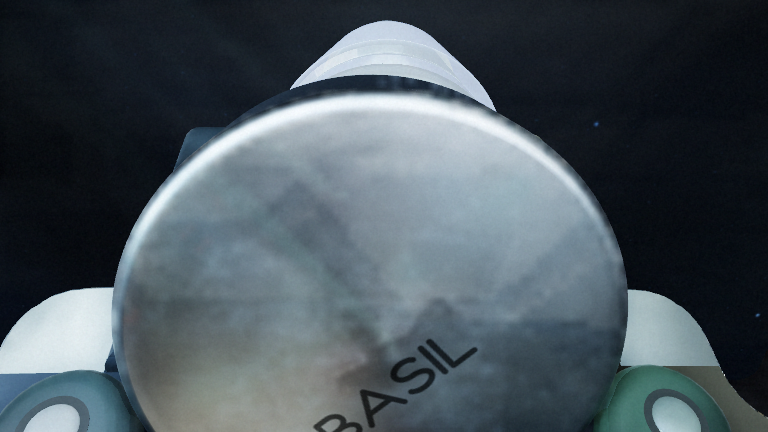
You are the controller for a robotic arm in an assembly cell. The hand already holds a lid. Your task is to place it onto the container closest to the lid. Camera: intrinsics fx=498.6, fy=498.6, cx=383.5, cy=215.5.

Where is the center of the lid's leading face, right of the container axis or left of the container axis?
Left
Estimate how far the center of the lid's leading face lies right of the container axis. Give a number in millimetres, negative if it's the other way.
-2
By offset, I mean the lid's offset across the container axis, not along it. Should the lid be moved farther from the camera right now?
No
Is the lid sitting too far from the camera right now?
Yes
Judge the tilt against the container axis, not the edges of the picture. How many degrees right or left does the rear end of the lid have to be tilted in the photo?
4° left.
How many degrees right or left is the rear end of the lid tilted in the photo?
4° right.
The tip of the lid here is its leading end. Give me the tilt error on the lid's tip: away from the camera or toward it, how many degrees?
Away from the camera, 4°
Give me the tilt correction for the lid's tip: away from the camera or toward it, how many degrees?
Toward the camera, 4°
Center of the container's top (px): (386, 190)
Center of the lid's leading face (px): (371, 281)
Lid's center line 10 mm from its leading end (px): (375, 333)
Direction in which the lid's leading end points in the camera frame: [-0.06, -0.35, 0.93]
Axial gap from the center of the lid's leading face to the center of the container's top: 26 mm
